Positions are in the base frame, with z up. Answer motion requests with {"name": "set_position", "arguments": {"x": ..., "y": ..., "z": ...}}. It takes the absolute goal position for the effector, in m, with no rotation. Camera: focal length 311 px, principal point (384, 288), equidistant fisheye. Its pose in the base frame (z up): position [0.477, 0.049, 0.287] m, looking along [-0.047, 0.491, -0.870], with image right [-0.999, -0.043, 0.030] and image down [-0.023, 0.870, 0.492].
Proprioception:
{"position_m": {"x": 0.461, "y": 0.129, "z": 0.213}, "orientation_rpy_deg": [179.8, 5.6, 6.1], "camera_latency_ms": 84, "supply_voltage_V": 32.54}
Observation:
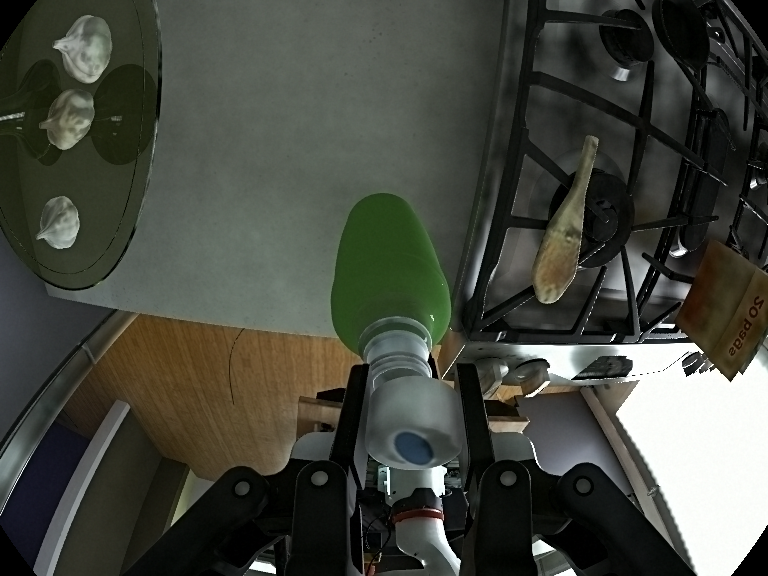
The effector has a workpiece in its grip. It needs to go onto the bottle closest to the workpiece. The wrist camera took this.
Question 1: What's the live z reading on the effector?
0.213
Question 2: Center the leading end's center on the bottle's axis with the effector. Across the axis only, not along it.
{"name": "set_position", "arguments": {"x": 0.464, "y": 0.140, "z": 0.213}}
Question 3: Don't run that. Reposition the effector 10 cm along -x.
{"name": "set_position", "arguments": {"x": 0.361, "y": 0.129, "z": 0.213}}
